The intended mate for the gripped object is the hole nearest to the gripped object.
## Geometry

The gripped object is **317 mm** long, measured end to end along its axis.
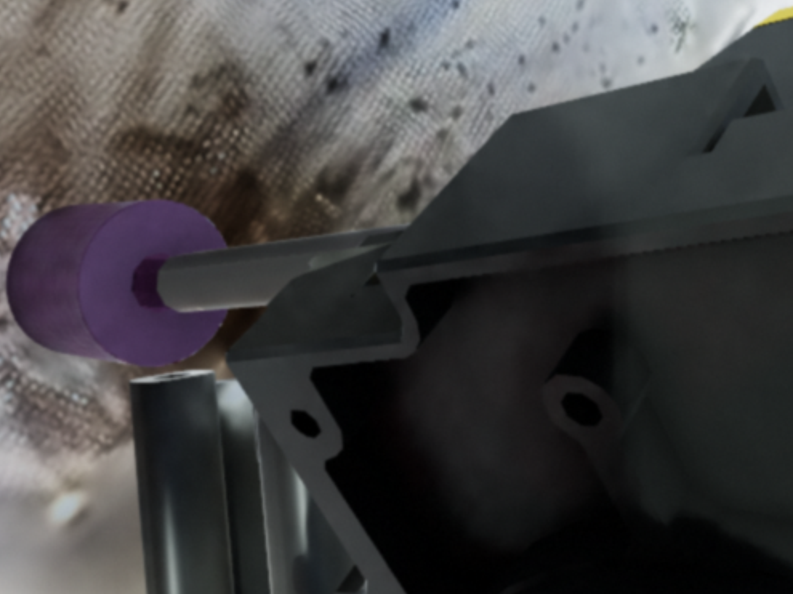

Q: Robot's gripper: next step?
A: Swing the gripped object's back end 4 deg toward the bottom of the picture and 6 deg to the near side, pivoting on its leading end. Move the gripped object 2.9 mm to the far side. Then guide it straight in.
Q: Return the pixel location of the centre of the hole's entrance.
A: (159, 282)
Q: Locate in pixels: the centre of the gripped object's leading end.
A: (177, 282)
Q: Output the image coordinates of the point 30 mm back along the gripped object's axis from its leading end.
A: (266, 275)
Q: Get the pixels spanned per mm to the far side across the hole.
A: 4.4
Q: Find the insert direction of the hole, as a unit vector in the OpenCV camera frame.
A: [-0.67, 0.07, 0.74]
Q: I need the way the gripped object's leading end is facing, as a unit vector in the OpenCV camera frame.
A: [-0.74, 0.13, 0.65]
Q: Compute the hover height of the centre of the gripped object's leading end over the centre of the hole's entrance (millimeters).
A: 14.3 mm
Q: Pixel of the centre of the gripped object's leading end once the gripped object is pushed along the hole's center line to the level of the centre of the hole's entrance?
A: (147, 281)
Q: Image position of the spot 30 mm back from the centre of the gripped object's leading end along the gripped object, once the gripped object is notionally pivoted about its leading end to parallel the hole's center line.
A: (251, 286)
